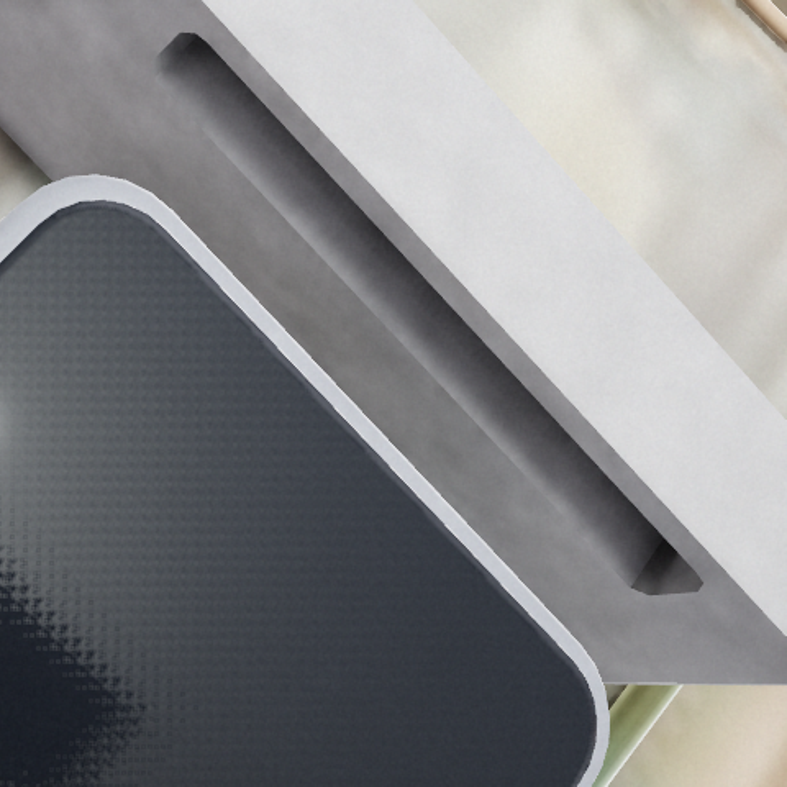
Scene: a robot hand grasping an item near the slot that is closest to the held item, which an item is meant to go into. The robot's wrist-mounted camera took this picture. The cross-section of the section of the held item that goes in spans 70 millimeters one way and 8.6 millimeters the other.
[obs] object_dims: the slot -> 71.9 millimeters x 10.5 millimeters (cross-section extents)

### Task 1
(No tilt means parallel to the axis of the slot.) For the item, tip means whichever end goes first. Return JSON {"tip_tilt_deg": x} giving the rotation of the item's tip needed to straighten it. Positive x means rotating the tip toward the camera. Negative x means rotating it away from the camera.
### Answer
{"tip_tilt_deg": -5}
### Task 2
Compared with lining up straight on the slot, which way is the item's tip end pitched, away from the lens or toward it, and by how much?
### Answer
Toward the lens, 5°
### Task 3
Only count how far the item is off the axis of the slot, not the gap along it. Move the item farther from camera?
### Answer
Yes
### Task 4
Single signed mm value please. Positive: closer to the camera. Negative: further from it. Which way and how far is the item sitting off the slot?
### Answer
5.8
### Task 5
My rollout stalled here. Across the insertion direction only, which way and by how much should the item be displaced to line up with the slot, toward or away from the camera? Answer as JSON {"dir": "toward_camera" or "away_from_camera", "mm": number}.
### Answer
{"dir": "away_from_camera", "mm": 5.8}
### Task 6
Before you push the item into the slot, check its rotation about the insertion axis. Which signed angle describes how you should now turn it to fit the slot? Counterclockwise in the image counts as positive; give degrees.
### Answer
+2°
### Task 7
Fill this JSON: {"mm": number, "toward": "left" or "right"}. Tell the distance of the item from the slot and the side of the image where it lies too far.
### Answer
{"mm": 1.9, "toward": "right"}
